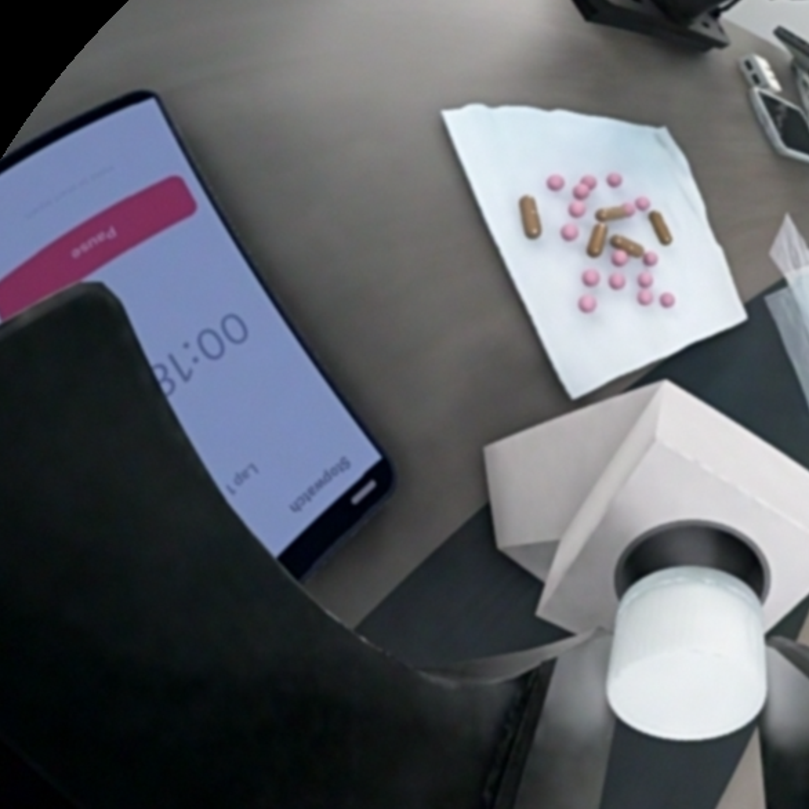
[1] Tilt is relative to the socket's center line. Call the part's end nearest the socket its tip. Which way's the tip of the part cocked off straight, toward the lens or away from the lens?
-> Toward
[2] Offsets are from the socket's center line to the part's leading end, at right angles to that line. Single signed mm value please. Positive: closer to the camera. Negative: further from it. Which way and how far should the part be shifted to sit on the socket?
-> 3.4
